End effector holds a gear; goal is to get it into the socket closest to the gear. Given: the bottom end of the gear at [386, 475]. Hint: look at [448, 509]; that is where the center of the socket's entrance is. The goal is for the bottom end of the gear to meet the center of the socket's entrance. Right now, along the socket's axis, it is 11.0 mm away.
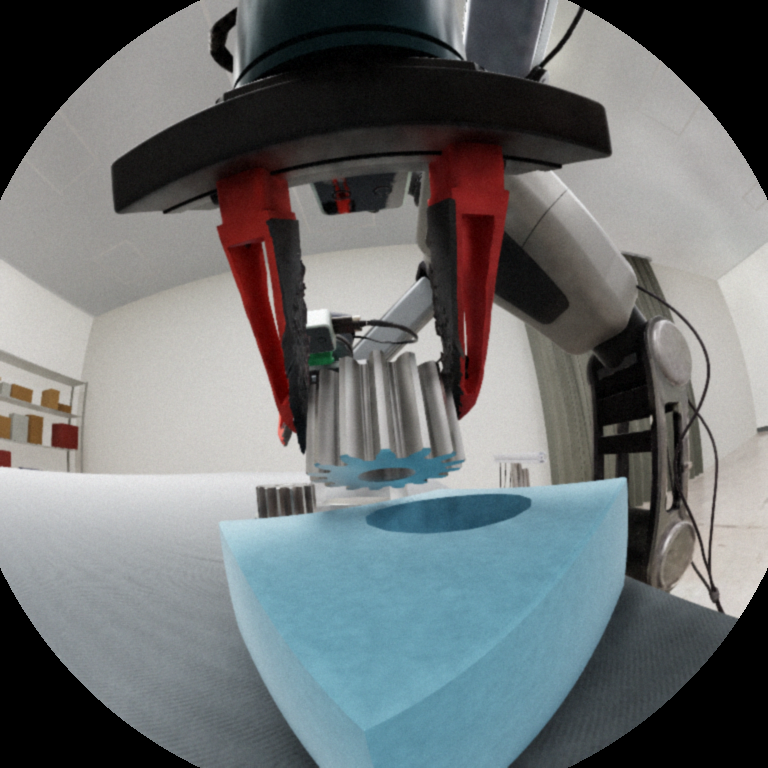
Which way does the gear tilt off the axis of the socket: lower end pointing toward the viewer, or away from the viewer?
Toward
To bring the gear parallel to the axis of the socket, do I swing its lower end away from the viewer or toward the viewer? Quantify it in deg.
17° away
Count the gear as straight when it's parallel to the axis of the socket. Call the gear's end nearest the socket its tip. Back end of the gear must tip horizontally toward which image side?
Right
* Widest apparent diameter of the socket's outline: 167 px
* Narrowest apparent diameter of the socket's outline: 35 px
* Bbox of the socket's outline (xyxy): [365, 493, 531, 533]
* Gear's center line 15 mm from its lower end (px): [382, 424]
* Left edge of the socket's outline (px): [365, 516]
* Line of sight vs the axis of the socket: 78°
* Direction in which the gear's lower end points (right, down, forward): [0.08, 0.85, -0.52]
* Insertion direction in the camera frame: [0.09, 0.97, -0.24]
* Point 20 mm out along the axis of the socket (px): [441, 436]
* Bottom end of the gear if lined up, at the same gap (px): [445, 469]
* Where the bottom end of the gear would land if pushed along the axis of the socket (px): [390, 515]
